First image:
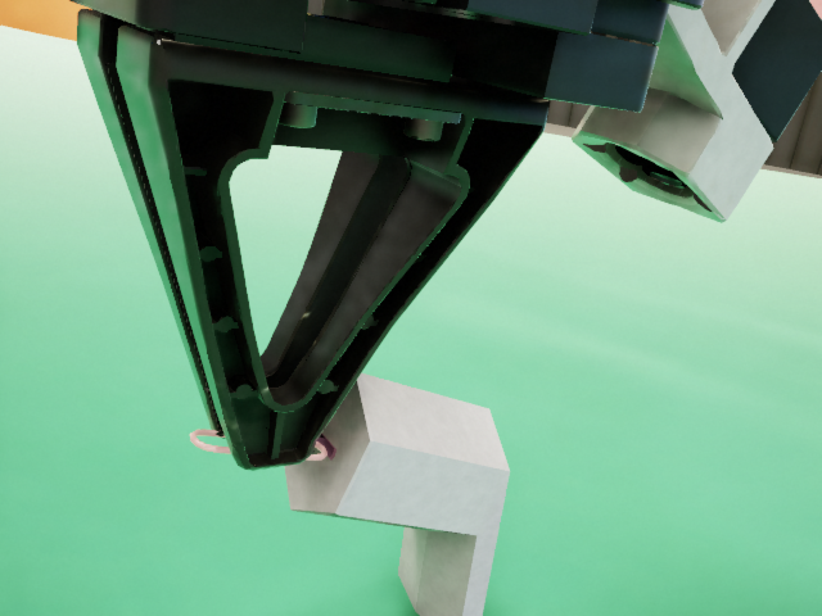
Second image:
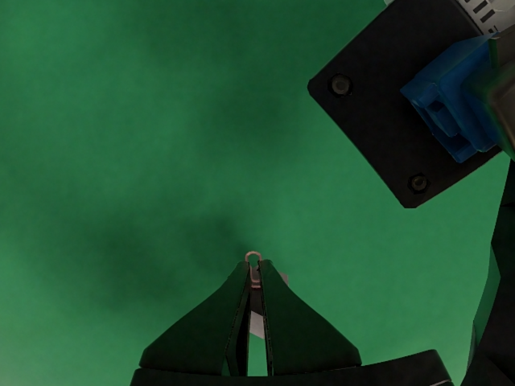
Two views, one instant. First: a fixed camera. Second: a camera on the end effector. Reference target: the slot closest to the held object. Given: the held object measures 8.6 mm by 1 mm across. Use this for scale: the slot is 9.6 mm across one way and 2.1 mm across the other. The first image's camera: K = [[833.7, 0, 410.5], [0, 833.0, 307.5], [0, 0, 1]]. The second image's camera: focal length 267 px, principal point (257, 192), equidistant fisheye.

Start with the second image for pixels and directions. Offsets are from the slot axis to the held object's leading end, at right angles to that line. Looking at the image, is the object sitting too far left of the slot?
Yes
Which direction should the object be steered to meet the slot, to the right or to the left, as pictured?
It should be steered to the right.
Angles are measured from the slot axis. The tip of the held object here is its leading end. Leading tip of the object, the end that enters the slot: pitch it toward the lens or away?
Away
